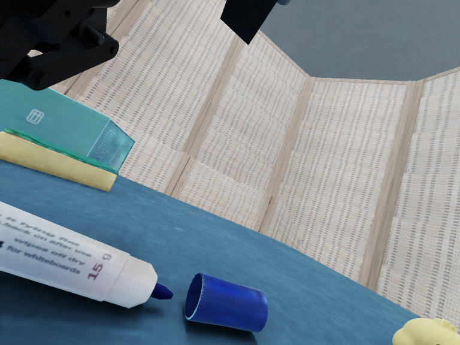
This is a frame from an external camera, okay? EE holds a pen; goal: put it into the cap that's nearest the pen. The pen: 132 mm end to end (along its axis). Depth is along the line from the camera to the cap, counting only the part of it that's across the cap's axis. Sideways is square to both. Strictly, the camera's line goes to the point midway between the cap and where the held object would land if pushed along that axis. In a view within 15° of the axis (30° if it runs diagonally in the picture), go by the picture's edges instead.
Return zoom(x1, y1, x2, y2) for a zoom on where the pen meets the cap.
zoom(70, 165, 250, 345)
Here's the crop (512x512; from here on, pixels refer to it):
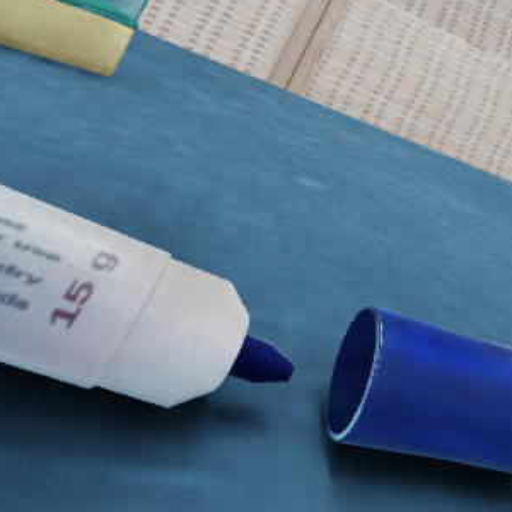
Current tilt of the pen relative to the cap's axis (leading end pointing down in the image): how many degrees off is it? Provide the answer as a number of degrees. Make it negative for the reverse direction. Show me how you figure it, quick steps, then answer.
Leading end at (289, 372)
30 mm back along its center line: (44, 284)
If it were straight, that would be at (27, 311)
The difference has a component of 32.2 px up in the image
At about 11.94 px/mm, that's 32.2 / 11.94 = 2.7 mm
Its rear end leans asin(2.7 / 30) = 5° that way, so its leading end points down in the image
=> 5
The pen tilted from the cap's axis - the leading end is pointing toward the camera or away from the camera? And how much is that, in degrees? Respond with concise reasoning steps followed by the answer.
If it were straight, the pen would be seen about 75° from end-on
It's seen about 72° from end-on
Its rear end leans 75 - 72 = 3° toward the camera, so its leading end points away from the camera
=> away, 3°
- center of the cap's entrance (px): (351, 367)
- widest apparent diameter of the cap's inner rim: 128 px
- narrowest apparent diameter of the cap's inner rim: 37 px
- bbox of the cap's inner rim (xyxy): [328, 309, 376, 433]
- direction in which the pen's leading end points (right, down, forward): [0.80, 0.53, 0.29]
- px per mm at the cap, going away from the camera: 2.7
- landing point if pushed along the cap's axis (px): (343, 385)
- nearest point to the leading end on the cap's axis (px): (298, 354)
